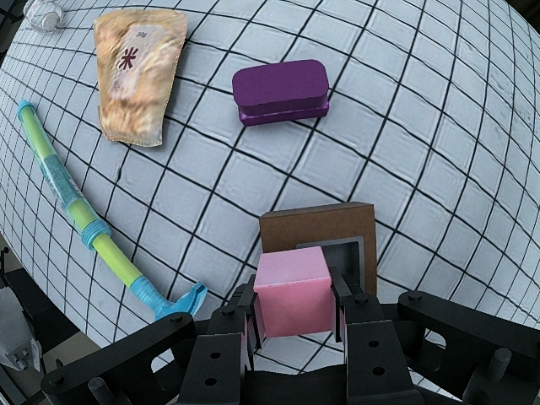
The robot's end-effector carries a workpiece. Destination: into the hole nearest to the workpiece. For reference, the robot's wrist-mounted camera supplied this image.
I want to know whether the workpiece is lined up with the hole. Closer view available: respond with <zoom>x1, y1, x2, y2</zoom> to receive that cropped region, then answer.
<zoom>200, 140, 420, 360</zoom>
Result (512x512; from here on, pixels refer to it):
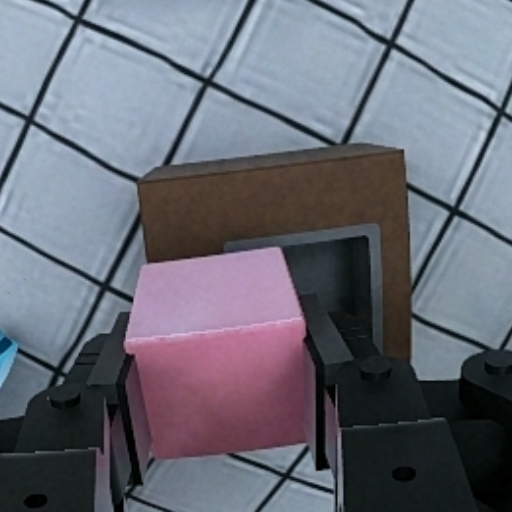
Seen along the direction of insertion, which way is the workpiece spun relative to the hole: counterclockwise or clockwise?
It's spun counterclockwise.
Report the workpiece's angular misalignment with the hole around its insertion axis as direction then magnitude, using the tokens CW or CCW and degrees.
CCW 2
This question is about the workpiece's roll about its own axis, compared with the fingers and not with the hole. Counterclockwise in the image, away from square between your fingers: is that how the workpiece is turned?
Yes
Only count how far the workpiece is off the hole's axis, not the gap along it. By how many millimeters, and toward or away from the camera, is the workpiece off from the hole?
6 mm toward the camera.
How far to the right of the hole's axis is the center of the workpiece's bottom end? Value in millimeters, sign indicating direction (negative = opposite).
-22
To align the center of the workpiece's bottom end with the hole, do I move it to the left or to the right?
Right
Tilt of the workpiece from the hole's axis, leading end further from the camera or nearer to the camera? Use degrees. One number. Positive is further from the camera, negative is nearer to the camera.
-11
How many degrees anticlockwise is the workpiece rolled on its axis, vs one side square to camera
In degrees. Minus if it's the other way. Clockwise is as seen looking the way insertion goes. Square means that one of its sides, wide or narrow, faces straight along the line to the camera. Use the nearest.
4
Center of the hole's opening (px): (307,305)
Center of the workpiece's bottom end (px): (219,312)
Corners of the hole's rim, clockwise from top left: (235,252), (368,234), (372,353), (247,370)
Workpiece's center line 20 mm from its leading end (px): (221,361)
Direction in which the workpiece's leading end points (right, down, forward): [0.06, -0.24, 0.97]
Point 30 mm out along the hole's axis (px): (330,354)
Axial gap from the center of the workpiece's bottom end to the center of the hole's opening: 6 mm
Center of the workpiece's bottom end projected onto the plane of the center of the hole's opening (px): (219,304)
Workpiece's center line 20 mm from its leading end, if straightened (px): (218,346)
